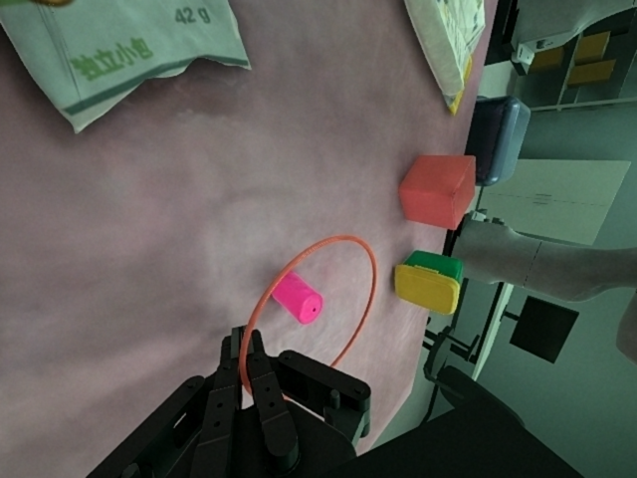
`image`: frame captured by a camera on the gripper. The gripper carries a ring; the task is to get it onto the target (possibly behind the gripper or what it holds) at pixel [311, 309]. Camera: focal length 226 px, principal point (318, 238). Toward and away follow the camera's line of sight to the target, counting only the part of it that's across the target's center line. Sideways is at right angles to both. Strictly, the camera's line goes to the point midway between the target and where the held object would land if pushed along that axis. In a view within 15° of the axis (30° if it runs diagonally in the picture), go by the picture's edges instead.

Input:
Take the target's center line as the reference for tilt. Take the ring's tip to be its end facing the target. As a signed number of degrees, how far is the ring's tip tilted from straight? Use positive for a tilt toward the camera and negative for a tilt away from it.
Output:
+2.4°

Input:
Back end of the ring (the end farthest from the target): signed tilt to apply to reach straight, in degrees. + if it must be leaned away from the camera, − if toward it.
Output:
-2.4°

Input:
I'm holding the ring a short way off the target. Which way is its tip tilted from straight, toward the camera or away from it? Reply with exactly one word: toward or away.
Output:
toward

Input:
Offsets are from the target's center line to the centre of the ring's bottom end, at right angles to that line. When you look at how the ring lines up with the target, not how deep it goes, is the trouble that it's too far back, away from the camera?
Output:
Yes

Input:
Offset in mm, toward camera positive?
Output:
-8 mm

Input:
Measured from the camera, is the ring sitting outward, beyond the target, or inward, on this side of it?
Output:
Outward
